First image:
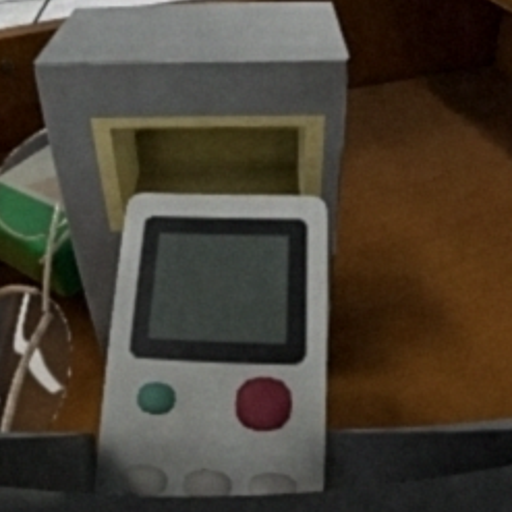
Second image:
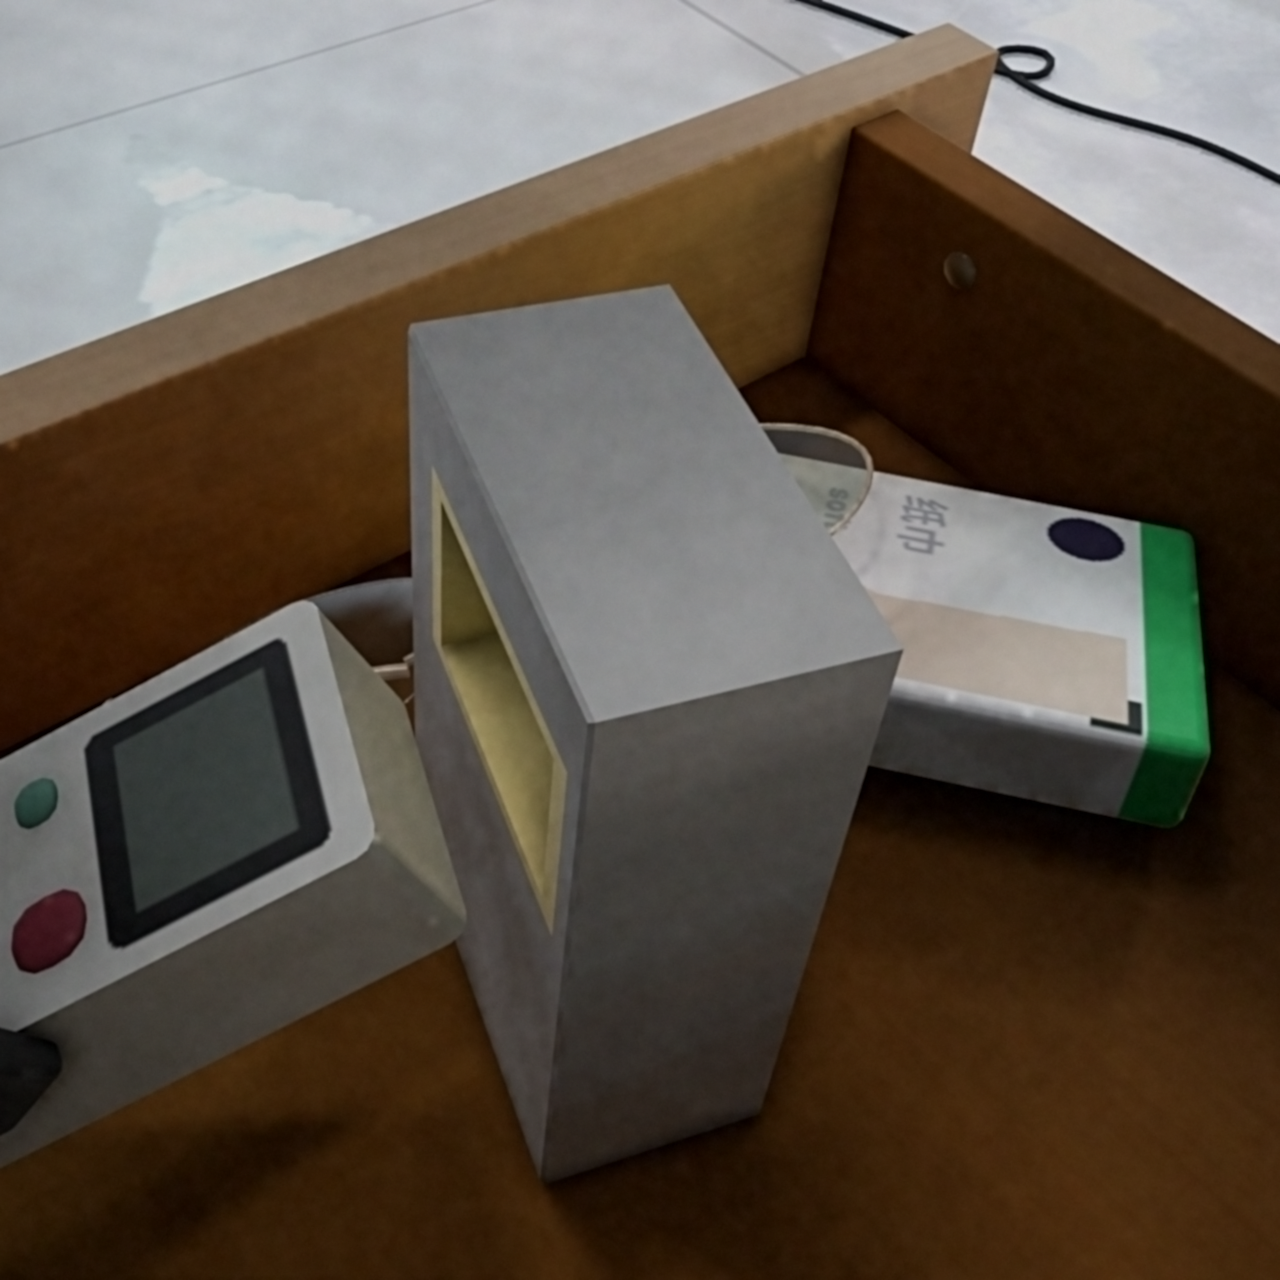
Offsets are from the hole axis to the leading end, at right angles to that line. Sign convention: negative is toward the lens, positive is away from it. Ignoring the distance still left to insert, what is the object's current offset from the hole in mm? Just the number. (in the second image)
-3
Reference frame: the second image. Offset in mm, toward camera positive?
3 mm
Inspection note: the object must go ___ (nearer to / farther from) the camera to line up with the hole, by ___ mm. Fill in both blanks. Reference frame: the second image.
Farther from, 3 mm
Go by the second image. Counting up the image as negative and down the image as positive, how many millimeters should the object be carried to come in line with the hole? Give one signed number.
-5 mm
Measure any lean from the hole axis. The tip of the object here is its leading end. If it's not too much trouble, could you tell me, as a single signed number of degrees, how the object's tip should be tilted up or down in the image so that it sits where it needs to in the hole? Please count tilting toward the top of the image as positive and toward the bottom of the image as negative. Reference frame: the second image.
-14°
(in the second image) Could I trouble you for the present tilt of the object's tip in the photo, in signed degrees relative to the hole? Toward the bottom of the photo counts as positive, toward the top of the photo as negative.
-14°
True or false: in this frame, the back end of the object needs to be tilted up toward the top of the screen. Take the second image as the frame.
True
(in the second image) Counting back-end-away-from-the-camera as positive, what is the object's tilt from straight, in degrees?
23 degrees
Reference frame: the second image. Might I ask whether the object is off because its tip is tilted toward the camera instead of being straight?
Yes
